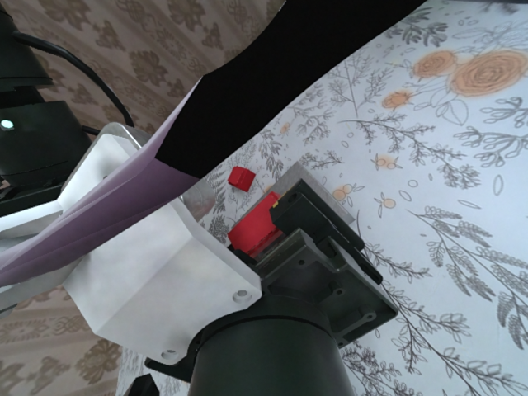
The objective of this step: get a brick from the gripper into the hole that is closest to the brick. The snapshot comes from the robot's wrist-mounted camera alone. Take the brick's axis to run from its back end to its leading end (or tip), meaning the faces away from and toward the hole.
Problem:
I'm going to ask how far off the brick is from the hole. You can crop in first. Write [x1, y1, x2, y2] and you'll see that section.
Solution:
[210, 180, 330, 300]
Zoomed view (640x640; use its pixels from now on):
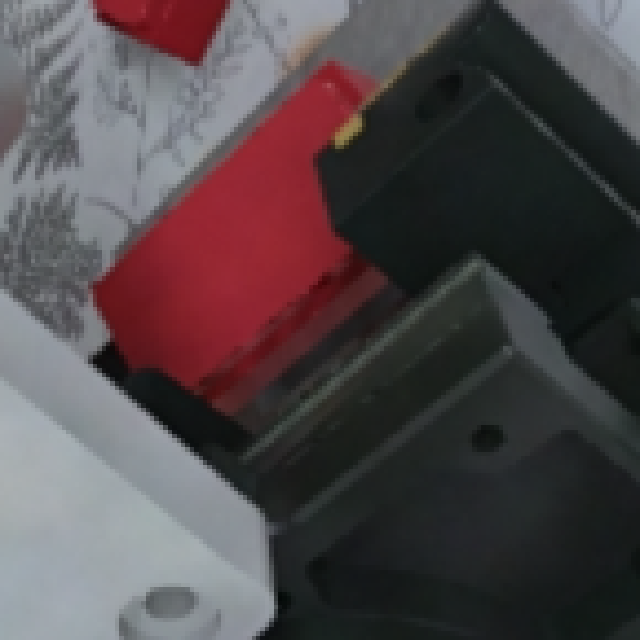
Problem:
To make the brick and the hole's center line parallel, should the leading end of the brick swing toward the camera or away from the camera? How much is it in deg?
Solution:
Toward, 16.3 degrees
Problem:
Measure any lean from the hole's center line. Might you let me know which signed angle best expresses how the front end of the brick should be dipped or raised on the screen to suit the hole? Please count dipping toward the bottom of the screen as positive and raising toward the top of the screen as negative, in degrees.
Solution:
+7.8°
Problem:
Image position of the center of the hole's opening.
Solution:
x=340, y=251
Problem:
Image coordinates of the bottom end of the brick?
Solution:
x=299, y=247
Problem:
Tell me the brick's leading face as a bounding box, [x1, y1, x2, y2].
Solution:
[145, 75, 479, 417]
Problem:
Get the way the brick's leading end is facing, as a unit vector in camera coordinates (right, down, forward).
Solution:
[0.44, 0.14, 0.89]
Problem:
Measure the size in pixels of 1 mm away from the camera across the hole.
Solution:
4.0
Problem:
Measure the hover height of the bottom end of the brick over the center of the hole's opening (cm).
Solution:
1.3 cm
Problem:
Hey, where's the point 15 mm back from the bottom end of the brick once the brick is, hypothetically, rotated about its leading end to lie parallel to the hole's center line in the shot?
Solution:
x=247, y=230
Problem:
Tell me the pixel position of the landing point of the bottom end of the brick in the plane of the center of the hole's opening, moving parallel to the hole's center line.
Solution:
x=338, y=261
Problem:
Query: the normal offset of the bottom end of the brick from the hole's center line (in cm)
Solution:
0.2 cm
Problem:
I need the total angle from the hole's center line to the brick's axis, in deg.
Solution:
18.0 degrees
